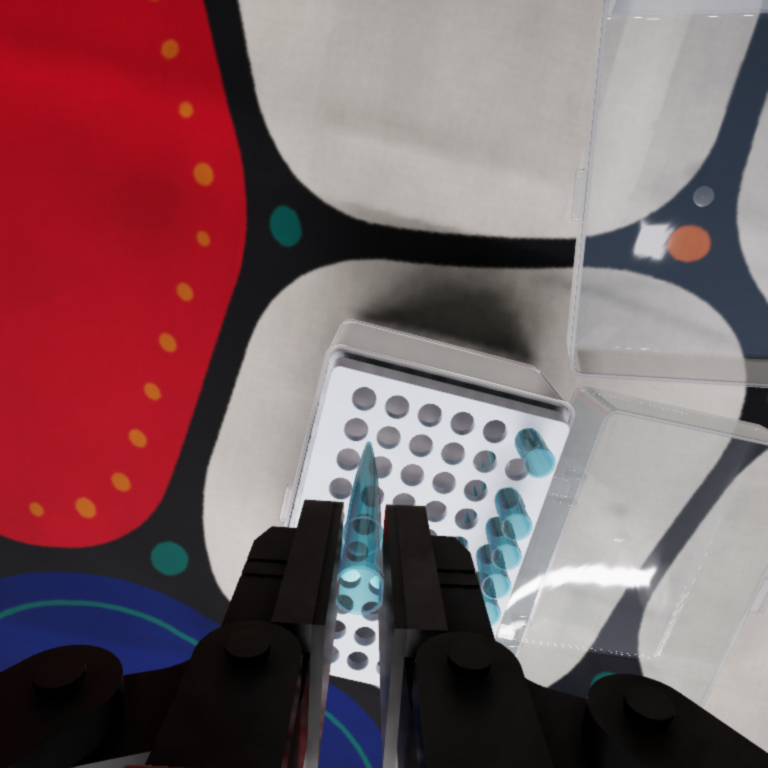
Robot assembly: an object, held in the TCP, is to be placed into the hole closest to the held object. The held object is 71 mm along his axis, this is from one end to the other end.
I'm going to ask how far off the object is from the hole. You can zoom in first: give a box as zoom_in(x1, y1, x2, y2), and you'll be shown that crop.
zoom_in(290, 340, 460, 510)
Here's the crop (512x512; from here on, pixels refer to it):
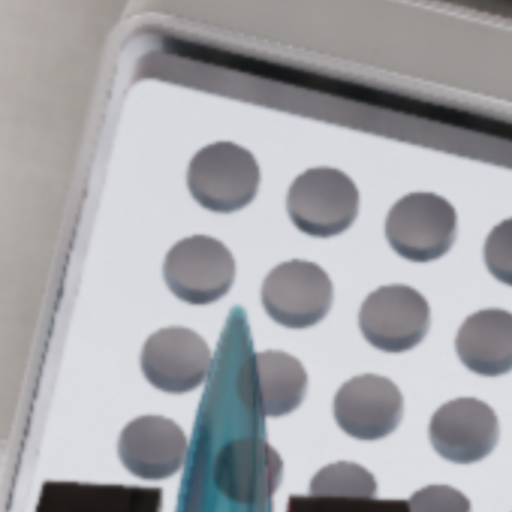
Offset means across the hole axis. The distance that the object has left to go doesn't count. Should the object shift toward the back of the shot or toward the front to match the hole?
Toward the front
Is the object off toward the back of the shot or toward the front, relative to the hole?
Toward the back
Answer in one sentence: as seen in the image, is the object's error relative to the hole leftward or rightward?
Its error is rightward.
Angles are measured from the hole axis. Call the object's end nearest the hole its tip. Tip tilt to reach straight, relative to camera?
2° toward the camera.
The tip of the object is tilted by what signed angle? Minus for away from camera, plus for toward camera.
-2°
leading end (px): (237, 312)
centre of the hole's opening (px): (224, 176)
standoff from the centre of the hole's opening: 33 mm
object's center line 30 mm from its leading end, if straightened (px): (221, 464)
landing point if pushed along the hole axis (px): (250, 193)
